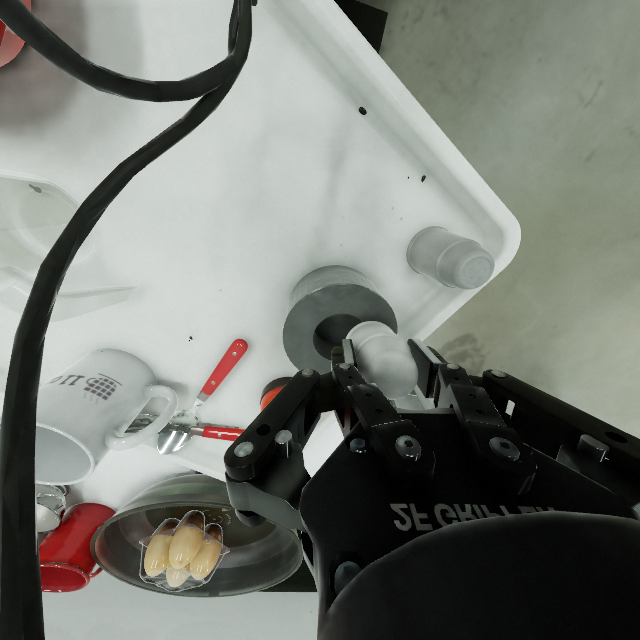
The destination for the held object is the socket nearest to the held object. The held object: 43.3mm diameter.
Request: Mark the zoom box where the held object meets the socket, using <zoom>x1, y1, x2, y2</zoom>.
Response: <zoom>260, 260, 480, 480</zoom>
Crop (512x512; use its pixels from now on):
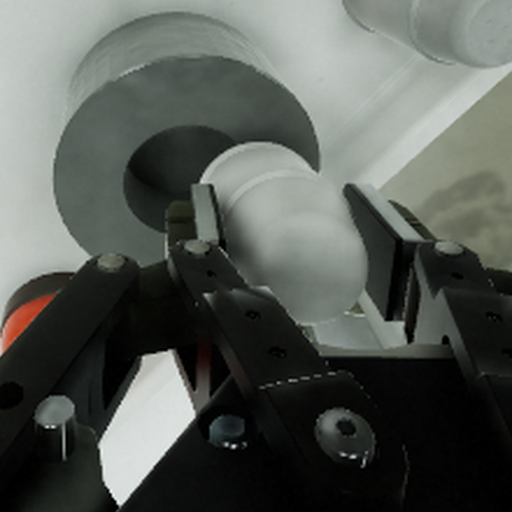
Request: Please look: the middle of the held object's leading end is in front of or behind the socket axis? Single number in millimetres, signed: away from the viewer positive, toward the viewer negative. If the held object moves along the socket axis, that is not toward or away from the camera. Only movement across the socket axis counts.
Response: 8.8
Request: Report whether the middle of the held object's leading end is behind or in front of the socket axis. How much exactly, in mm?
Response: 8.8 mm behind
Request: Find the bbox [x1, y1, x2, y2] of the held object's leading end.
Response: [195, 141, 320, 263]
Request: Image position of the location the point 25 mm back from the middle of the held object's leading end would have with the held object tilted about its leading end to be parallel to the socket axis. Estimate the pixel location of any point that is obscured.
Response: (276, 247)
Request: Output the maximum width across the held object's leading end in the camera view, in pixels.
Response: 126
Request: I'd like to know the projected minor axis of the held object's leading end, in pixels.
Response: 121
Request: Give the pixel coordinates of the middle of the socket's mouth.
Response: (187, 183)
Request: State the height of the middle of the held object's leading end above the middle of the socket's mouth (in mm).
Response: 12.2
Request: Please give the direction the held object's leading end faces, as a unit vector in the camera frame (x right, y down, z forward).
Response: [0.03, -0.11, 0.99]
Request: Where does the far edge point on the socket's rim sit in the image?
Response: (205, 232)
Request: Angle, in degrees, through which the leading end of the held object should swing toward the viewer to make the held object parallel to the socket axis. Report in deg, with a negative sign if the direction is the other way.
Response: 21
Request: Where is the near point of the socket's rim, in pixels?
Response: (167, 128)
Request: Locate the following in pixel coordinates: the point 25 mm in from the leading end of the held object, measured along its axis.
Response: (272, 221)
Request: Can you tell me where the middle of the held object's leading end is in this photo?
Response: (257, 203)
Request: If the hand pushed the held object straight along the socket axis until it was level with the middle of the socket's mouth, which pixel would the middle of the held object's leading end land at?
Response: (249, 185)
